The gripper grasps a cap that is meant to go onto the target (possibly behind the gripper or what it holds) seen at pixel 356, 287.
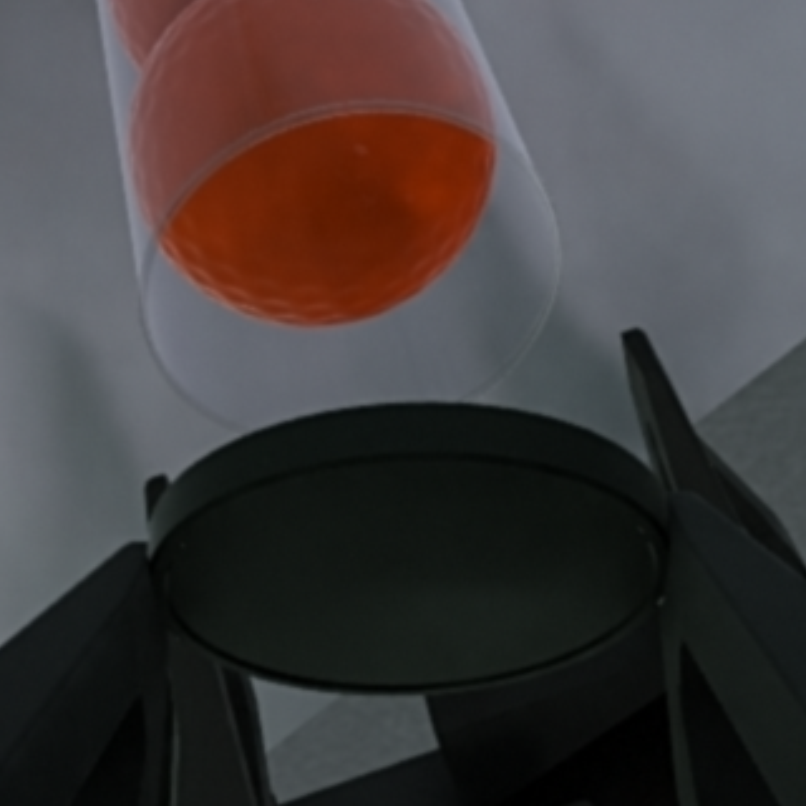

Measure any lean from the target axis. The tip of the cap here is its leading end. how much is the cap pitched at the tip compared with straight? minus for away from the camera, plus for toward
+16°
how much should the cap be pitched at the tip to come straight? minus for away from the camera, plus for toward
-16°
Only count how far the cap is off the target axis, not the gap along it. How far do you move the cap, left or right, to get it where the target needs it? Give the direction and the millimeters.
1.5 mm right
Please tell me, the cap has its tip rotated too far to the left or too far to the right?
Too far to the right.
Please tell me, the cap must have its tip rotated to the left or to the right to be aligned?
To the left.
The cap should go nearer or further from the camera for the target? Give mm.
Further, 2.6 mm.
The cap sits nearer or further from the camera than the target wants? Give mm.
Nearer, 2.6 mm.
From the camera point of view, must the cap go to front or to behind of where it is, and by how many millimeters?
To behind, 2.6 mm
